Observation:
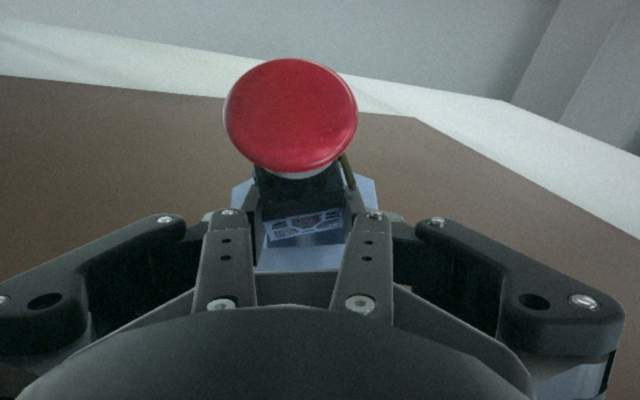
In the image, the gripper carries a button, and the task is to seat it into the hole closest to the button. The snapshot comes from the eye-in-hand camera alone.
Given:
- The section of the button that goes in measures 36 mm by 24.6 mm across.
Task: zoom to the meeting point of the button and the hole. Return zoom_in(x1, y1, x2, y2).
zoom_in(150, 0, 430, 280)
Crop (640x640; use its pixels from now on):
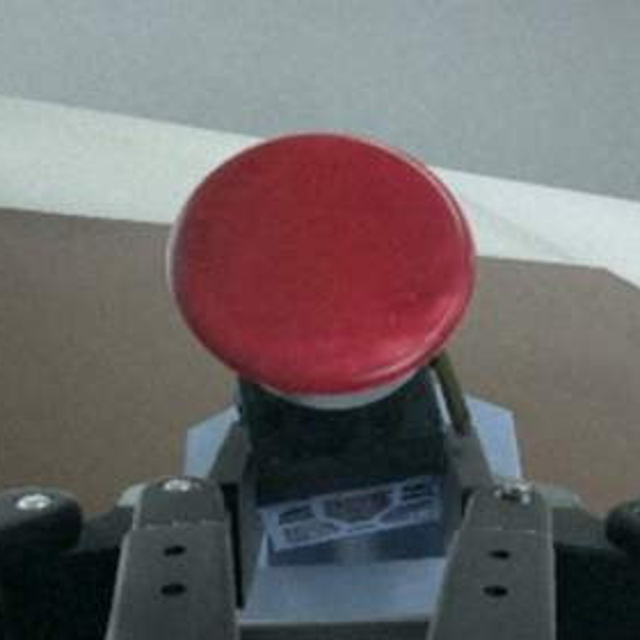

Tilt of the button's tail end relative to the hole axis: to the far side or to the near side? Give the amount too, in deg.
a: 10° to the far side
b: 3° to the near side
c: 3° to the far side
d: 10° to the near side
d

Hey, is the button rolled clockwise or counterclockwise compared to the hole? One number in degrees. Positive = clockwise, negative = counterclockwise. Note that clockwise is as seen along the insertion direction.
-9

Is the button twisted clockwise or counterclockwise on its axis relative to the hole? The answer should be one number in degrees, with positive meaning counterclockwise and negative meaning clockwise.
9

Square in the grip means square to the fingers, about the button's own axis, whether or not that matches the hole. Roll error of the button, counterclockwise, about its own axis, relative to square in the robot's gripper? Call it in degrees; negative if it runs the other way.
10

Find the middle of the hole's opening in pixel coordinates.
(351, 498)

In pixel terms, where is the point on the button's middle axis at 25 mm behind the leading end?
(340, 432)

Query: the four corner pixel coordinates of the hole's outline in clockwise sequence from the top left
(255, 445), (445, 435), (457, 557), (249, 568)

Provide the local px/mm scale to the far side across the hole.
4.0

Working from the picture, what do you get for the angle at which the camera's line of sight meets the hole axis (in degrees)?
32

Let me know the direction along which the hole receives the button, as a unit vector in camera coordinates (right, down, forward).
[0.03, 0.57, 0.82]

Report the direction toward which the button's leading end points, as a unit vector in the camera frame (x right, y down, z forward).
[0.02, 0.42, 0.91]

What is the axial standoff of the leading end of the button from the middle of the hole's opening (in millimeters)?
4.4

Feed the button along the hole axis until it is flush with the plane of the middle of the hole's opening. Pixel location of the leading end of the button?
(350, 497)
